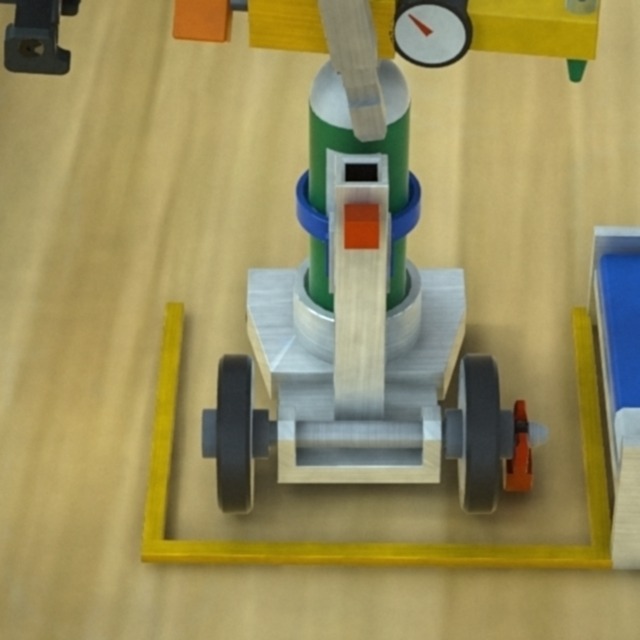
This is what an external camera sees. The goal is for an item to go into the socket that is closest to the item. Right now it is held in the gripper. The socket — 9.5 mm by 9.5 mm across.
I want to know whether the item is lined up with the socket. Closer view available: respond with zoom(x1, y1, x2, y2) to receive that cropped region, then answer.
zoom(260, 50, 430, 220)
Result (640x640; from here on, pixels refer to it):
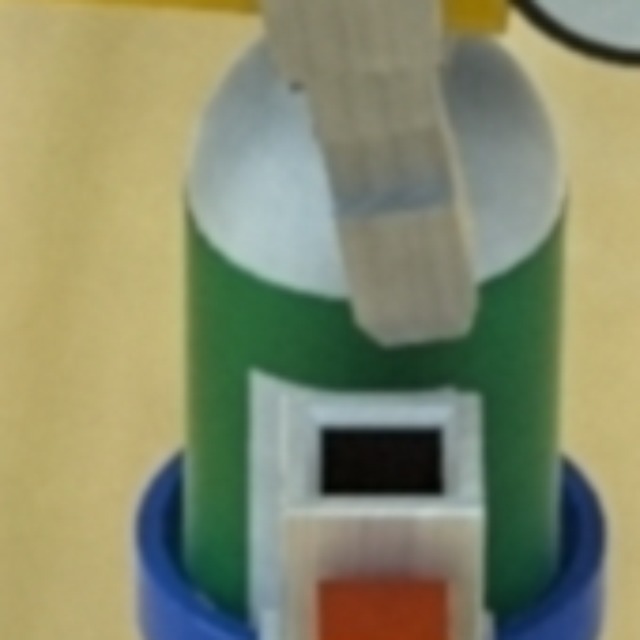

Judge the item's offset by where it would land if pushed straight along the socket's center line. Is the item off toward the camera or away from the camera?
away from the camera

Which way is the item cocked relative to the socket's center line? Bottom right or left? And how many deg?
right, 9°

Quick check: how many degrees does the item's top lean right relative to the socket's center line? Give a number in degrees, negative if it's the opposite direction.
-9

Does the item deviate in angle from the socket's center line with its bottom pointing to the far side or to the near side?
far side

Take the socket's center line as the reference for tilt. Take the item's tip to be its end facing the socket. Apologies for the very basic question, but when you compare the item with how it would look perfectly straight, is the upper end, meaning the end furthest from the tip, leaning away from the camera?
No

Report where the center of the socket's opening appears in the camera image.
(381, 451)

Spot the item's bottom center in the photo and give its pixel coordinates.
(423, 313)

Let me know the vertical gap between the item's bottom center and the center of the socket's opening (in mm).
11.3 mm

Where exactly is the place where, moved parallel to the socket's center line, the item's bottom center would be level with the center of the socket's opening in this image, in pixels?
(421, 434)

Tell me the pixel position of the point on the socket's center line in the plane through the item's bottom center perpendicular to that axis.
(383, 329)

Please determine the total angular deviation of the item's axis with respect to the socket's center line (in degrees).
13°
